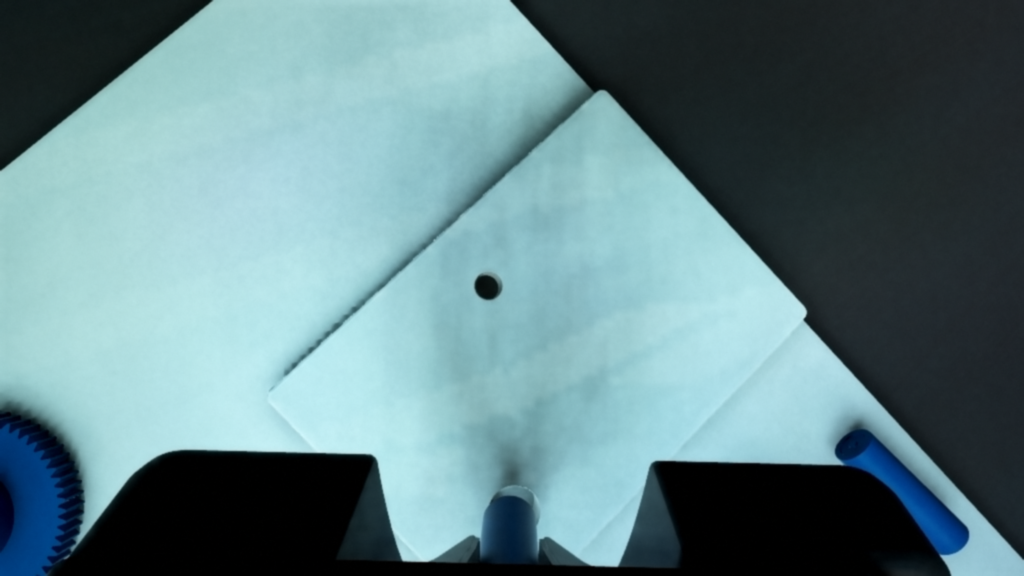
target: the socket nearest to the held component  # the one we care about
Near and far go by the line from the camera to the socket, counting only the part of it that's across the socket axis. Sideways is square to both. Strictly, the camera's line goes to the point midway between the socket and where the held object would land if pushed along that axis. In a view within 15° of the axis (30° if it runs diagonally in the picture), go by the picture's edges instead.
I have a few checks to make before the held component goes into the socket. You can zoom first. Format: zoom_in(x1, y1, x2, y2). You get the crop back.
zoom_in(430, 436, 570, 576)
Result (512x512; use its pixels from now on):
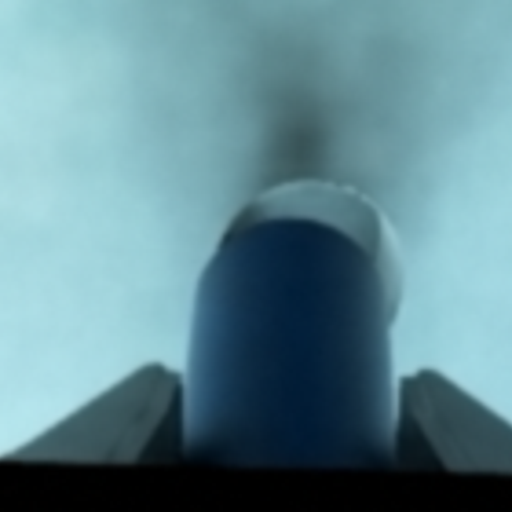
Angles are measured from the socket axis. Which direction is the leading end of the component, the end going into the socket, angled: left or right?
right
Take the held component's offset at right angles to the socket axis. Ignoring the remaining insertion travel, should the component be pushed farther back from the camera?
Yes.
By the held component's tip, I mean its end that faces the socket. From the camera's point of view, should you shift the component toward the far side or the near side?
The far side
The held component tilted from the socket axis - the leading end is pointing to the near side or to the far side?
Near side
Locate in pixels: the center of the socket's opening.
(308, 279)
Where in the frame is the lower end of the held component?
(290, 311)
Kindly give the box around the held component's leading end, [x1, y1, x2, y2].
[193, 215, 387, 407]
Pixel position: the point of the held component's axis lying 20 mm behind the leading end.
(288, 424)
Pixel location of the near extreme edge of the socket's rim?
(275, 187)
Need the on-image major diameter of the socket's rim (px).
198 px
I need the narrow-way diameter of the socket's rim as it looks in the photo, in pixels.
188 px
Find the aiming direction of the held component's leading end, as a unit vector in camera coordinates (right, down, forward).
[0.00, -0.04, 1.00]
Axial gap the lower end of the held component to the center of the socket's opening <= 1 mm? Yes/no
No
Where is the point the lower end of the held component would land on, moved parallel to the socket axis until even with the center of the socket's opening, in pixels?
(276, 271)
